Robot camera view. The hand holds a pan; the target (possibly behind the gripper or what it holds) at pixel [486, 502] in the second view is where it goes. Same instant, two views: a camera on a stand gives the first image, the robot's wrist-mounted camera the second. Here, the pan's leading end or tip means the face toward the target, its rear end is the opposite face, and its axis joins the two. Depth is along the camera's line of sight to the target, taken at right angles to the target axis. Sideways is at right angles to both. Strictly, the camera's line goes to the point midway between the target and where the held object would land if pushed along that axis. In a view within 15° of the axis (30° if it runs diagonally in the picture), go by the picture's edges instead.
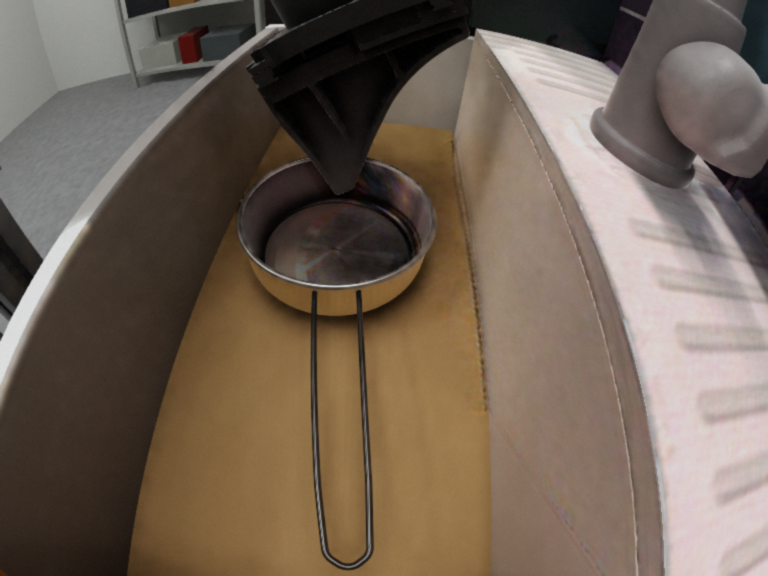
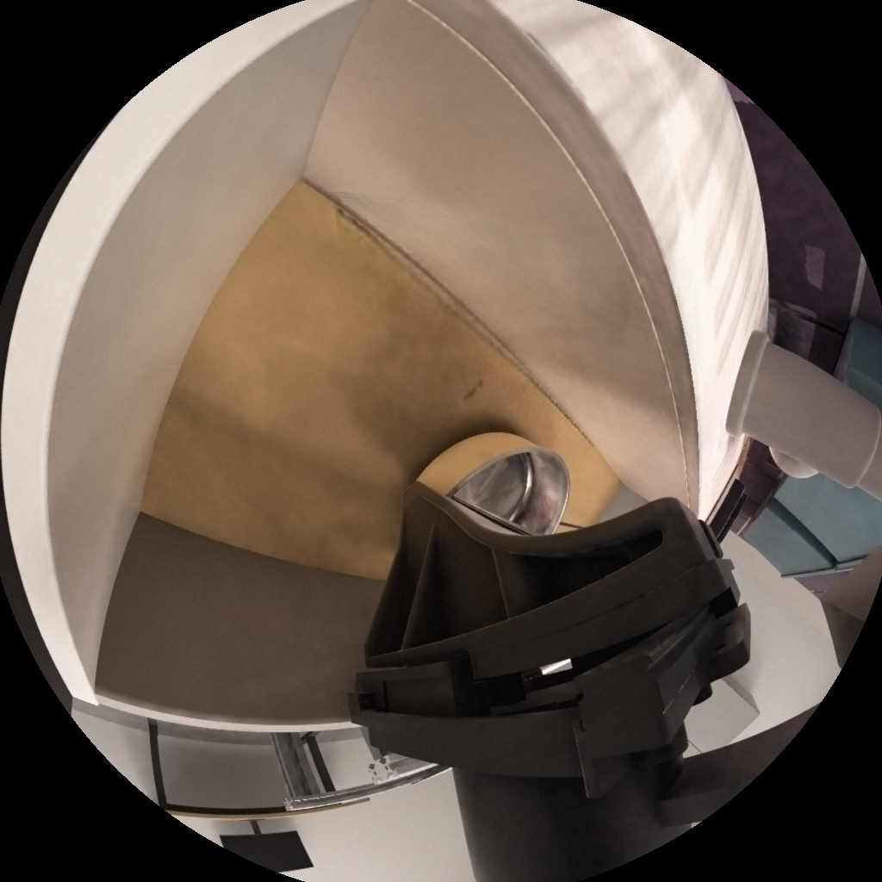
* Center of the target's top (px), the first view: (338, 274)
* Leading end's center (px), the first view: (336, 250)
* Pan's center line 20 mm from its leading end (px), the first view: (336, 224)
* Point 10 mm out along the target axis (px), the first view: (337, 262)
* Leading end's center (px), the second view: (470, 502)
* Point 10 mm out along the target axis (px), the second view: (495, 511)
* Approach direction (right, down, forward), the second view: [-0.46, -0.43, 0.78]
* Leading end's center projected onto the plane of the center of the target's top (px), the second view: (468, 499)
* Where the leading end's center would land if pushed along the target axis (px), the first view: (336, 253)
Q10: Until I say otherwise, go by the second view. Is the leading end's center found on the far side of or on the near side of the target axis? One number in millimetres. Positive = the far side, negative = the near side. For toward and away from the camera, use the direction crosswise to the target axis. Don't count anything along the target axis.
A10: -13.8
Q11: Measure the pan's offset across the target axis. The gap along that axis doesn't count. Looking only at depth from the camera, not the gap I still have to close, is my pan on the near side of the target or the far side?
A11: It's on the near side.
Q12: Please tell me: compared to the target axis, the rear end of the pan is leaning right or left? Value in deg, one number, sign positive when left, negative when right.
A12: -1
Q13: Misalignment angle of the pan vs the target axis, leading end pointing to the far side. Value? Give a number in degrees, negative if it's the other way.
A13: 1
